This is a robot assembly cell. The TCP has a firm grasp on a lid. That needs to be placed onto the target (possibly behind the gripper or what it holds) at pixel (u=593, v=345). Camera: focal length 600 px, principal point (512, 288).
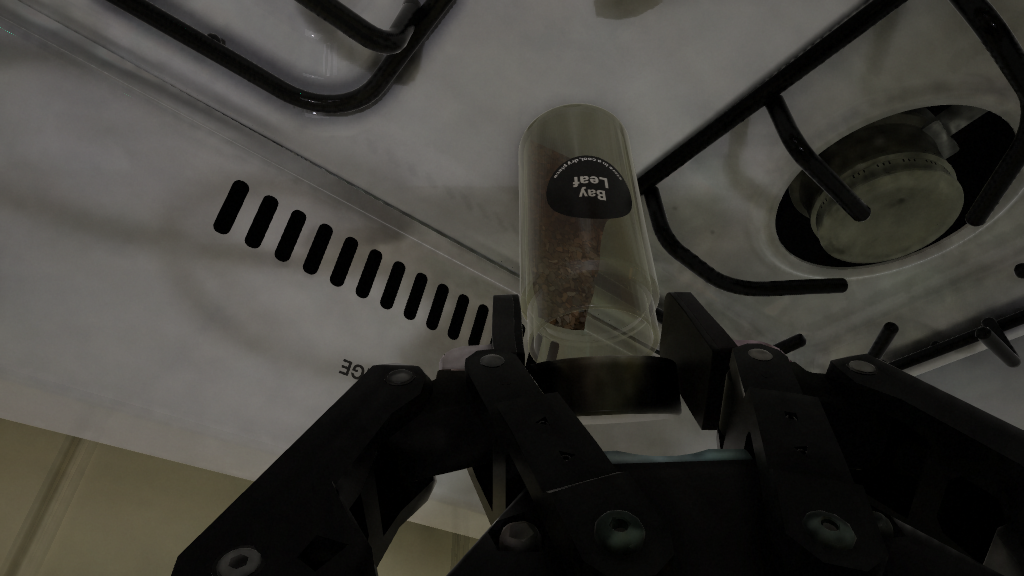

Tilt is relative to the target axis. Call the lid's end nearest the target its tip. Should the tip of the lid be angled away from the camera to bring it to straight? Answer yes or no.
yes
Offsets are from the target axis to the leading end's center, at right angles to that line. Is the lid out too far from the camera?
No
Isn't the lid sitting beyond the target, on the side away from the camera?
No
